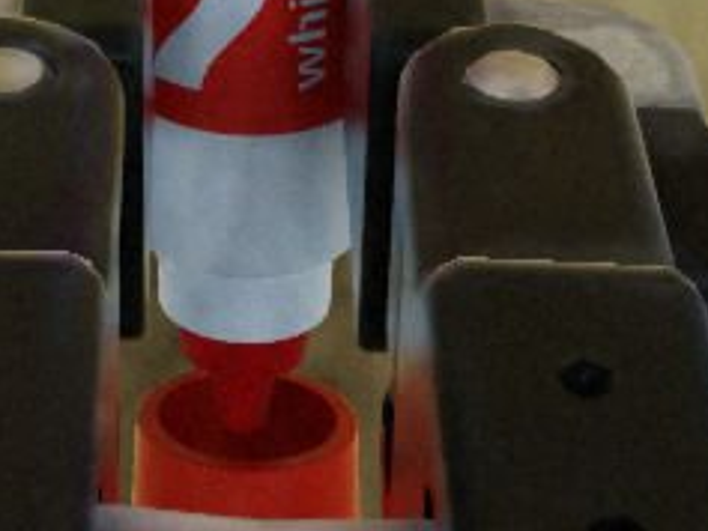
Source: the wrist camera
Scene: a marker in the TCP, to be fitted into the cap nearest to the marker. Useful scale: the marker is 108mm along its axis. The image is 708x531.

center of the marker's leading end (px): x=242, y=420
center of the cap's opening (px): x=246, y=415
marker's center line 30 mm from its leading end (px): x=247, y=43
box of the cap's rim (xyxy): [156, 373, 337, 461]
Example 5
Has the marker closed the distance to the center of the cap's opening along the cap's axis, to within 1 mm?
yes
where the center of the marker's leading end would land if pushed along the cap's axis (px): x=242, y=426
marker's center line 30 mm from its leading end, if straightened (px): x=248, y=31
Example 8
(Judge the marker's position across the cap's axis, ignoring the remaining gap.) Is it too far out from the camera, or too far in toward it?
Too far in toward the camera, 1.6 mm.
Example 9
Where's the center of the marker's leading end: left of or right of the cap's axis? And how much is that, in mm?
left, 0.3 mm
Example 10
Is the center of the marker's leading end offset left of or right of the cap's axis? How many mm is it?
left, 0.3 mm
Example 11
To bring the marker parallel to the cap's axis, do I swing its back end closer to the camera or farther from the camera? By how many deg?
farther, 4 deg
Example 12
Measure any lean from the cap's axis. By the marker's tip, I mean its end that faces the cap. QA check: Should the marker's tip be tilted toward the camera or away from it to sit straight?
The tip should be tilted 4° toward the camera.
